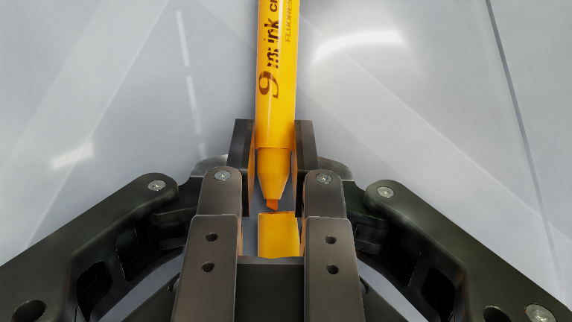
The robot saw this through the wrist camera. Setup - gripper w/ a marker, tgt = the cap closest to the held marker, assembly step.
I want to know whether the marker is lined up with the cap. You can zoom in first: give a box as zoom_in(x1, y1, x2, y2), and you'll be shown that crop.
zoom_in(220, 130, 320, 230)
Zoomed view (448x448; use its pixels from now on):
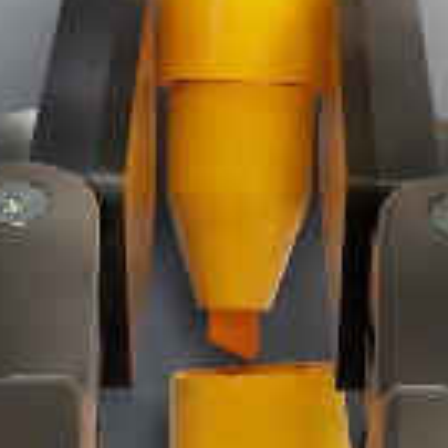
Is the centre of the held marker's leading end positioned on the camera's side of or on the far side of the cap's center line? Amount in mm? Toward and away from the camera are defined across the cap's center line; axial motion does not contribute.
Can't tell exactly from this view: probably between 4.0 mm to the camera's side and 17.0 mm to the far side. A closer look or another angle would help.
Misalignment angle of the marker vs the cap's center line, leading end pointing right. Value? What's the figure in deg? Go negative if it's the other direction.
-5
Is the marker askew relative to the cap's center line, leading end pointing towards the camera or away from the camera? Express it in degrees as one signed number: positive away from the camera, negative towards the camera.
+2
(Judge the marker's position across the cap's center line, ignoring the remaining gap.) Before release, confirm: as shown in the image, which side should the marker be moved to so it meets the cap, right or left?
Right
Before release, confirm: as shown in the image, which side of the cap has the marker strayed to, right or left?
Left
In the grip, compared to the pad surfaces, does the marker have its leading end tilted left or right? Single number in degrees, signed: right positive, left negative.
0
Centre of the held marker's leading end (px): (238, 361)
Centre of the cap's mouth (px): (256, 369)
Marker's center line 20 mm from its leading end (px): (245, 152)
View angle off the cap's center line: 86°
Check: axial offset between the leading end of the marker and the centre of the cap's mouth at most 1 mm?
Yes
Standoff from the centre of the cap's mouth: 0.7 mm
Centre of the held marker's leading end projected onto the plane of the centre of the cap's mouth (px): (238, 368)
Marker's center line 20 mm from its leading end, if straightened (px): (227, 152)
